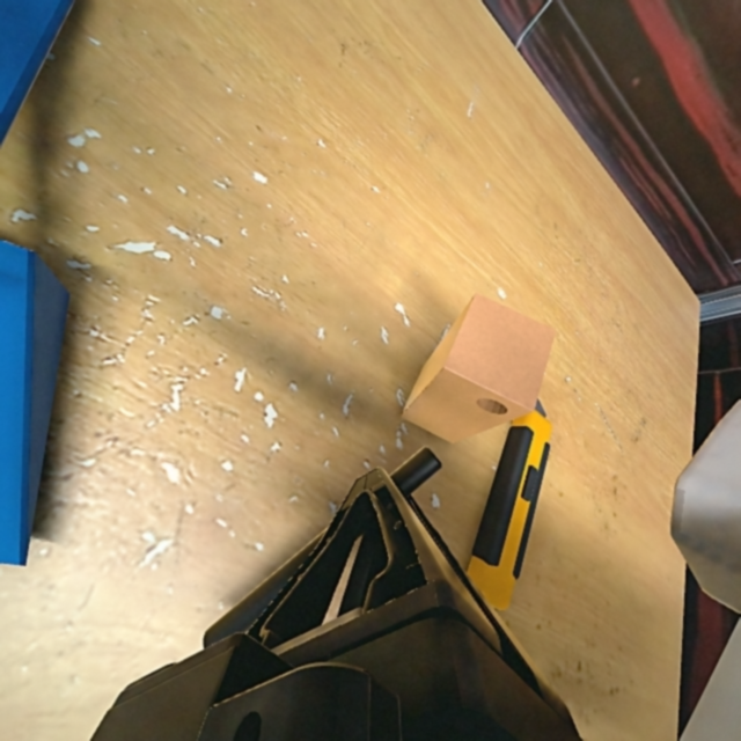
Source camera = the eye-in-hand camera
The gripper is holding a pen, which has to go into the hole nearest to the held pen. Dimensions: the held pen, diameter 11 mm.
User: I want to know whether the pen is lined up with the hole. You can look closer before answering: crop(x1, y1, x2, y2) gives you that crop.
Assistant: crop(330, 350, 540, 560)
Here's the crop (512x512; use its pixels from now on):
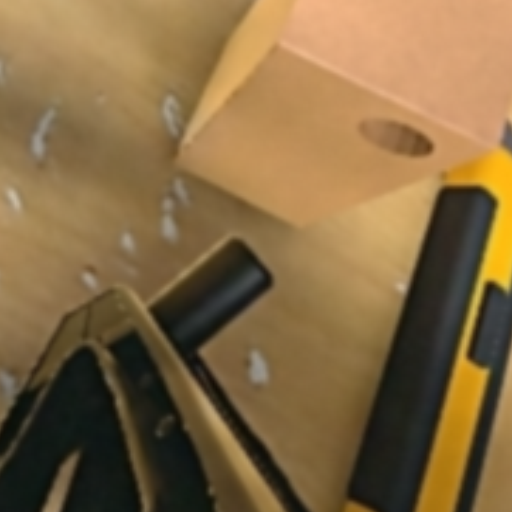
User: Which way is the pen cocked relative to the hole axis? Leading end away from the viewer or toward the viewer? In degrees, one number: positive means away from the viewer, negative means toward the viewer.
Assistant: -10.7
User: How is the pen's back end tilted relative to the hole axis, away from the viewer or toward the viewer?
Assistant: away
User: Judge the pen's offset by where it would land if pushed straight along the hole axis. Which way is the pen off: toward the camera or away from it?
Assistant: Away from the camera, 3.2 mm.
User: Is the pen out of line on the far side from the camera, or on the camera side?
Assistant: On the far side from the camera, 3.2 mm.
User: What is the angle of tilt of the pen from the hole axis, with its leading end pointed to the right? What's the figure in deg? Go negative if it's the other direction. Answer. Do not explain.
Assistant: 27.6
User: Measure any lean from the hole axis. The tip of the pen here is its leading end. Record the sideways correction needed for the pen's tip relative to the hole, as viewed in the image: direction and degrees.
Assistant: Left, 27.6°
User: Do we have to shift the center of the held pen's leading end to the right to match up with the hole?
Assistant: yes
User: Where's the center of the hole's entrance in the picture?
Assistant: (394, 137)
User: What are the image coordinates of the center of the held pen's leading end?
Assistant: (256, 256)
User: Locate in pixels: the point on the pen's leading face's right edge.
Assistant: (278, 283)
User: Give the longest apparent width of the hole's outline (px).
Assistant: 80 px
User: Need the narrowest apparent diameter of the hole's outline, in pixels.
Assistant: 31 px
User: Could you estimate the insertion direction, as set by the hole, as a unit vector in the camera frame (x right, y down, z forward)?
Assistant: [0.44, -0.81, 0.38]
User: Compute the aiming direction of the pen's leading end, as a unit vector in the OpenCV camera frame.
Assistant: [0.77, -0.64, 0.03]
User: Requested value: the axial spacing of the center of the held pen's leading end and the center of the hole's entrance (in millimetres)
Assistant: 28.5 mm
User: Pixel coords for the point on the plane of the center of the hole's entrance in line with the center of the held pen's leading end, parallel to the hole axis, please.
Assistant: (311, 116)
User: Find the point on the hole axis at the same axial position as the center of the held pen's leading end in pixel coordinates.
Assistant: (343, 289)
